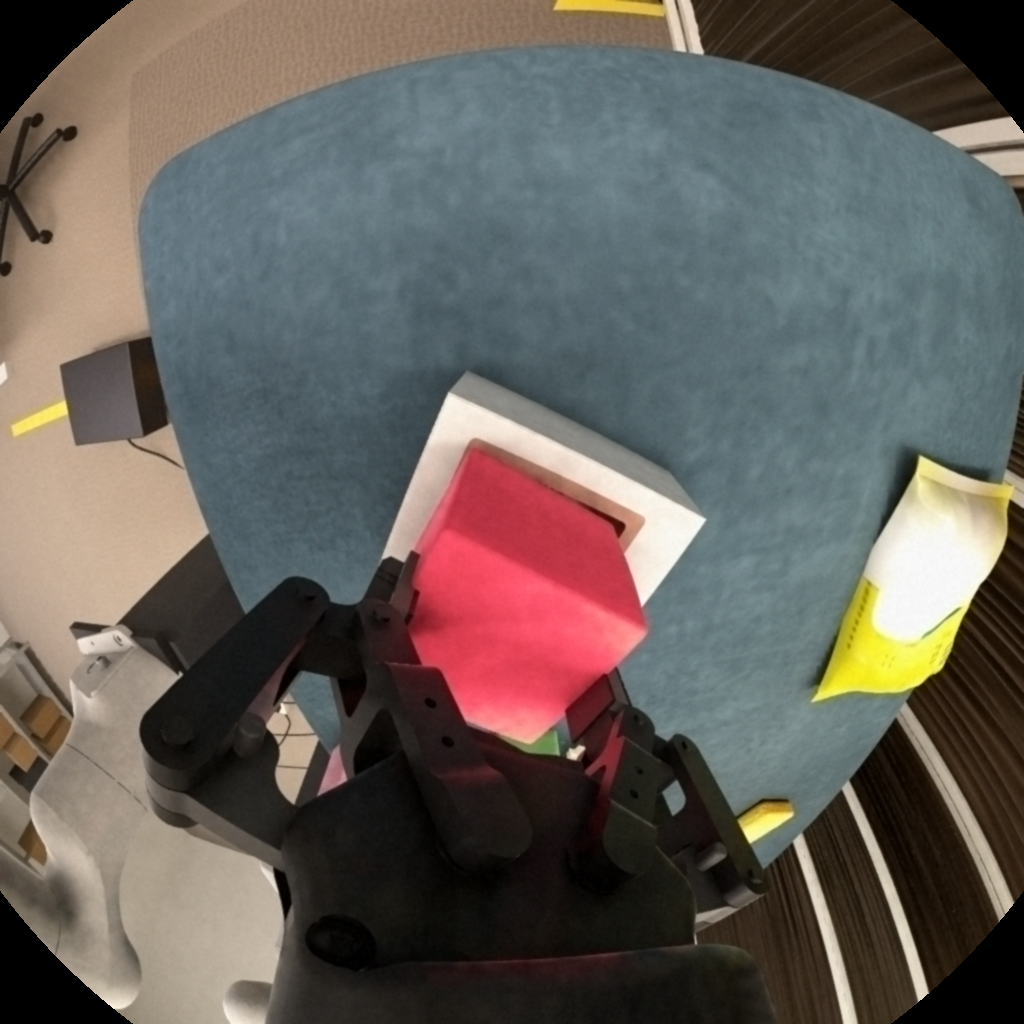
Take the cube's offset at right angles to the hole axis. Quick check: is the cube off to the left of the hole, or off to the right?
It's off to the left.

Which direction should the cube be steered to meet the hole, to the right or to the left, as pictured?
It should be steered to the right.

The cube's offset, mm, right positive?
-7.1 mm

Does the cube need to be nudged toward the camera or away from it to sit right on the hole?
Away from it

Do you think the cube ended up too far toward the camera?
Yes

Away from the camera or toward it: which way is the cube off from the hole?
toward

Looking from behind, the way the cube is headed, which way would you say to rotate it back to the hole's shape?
Counterclockwise.
